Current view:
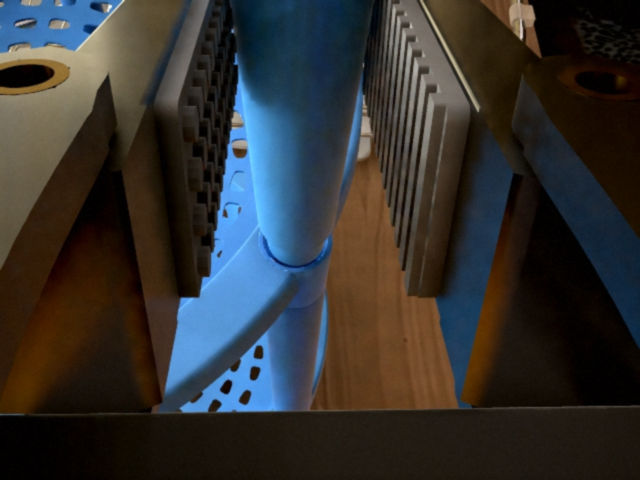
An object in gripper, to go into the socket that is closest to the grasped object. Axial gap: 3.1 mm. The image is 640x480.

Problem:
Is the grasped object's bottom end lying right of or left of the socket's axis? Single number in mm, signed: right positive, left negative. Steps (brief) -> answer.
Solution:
Leading end at (295, 239), socket at (295, 238)
Gap along the axis ≈ 3.1 mm
Pushed straight in, it lands at (295, 243)
Its miss has a component of 0.5 px right
Scale that way ≈ 3.28 px/mm
Offset = 0.5 / 3.28 = 0.2 mm
Final answer: 0.2

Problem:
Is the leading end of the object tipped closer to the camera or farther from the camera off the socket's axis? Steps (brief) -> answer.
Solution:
If it were straight, the object would be seen about 28° from end-on
It's seen about 20° from end-on
Its rear end leans 28 - 20 = 8° closer to the camera, so its leading end points farther from the camera
Final answer: farther

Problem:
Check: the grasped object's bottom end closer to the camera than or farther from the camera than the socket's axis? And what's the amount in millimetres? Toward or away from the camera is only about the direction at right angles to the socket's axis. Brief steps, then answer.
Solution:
Leading end at (295, 239), socket at (295, 238)
Gap along the axis ≈ 3.1 mm
Pushed straight in, it lands at (295, 243)
Its miss has a component of 5.2 px closer to the camera
Scale that way ≈ 2.89 px/mm
Offset = 5.2 / 2.89 = 1.8 mm
Final answer: closer, 1.8 mm
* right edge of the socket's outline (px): (327, 239)
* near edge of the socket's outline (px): (294, 267)
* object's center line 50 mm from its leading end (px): (297, 165)
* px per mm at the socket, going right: 3.3
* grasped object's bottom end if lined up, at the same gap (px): (295, 233)
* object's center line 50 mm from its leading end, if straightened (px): (298, 137)
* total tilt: 8°
